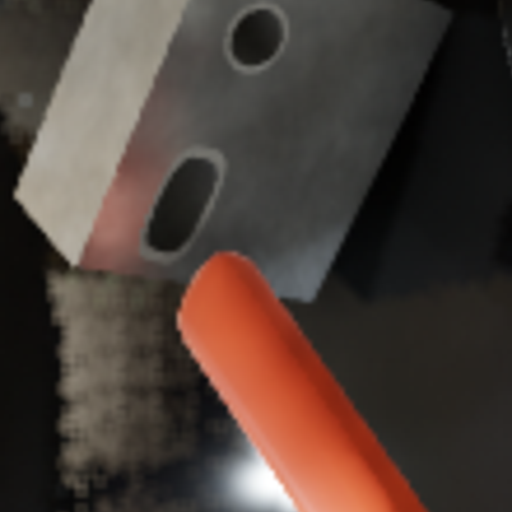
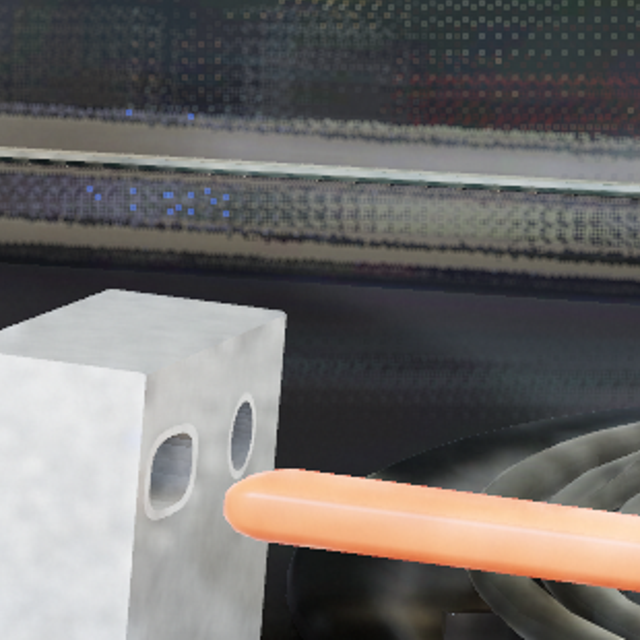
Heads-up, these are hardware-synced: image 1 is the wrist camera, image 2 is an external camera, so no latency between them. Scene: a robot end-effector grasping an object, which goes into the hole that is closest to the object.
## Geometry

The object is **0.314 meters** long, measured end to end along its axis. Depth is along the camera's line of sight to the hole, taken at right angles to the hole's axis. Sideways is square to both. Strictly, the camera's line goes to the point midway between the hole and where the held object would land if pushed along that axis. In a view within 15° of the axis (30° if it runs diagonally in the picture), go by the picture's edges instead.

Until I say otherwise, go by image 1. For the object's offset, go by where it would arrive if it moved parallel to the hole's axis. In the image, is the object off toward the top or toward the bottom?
Bottom
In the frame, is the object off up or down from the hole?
down
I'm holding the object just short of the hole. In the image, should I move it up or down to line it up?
up
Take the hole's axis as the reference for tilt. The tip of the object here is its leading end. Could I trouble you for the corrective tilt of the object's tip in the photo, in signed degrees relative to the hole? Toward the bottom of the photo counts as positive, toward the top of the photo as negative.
+8°
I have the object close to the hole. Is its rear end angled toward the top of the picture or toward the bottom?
Bottom
